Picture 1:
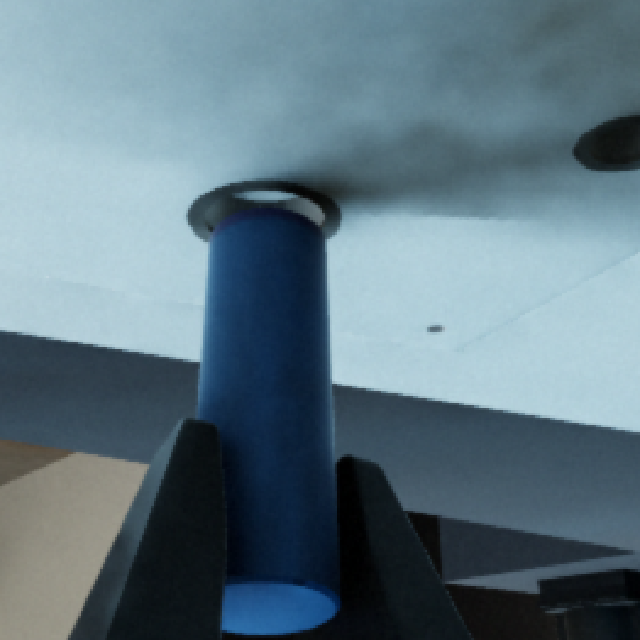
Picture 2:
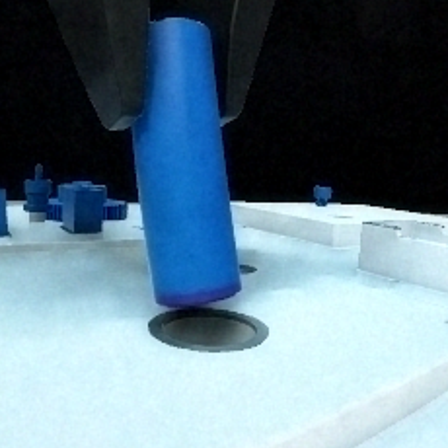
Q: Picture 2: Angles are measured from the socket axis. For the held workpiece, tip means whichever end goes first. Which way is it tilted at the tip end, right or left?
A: right

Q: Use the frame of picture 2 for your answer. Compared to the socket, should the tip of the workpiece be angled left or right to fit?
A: Left.

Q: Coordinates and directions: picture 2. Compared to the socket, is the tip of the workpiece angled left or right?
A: Right.

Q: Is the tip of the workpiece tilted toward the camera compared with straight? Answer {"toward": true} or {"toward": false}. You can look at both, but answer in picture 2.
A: {"toward": true}

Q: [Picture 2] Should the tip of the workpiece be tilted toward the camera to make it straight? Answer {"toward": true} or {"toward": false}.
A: {"toward": false}

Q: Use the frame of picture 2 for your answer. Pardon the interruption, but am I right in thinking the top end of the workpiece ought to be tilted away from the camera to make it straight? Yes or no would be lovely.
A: No

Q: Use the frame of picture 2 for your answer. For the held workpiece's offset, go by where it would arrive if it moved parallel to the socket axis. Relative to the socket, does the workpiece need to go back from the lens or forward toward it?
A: Forward toward the lens, 2 mm.

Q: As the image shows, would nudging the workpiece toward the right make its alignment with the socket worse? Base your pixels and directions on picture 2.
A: No
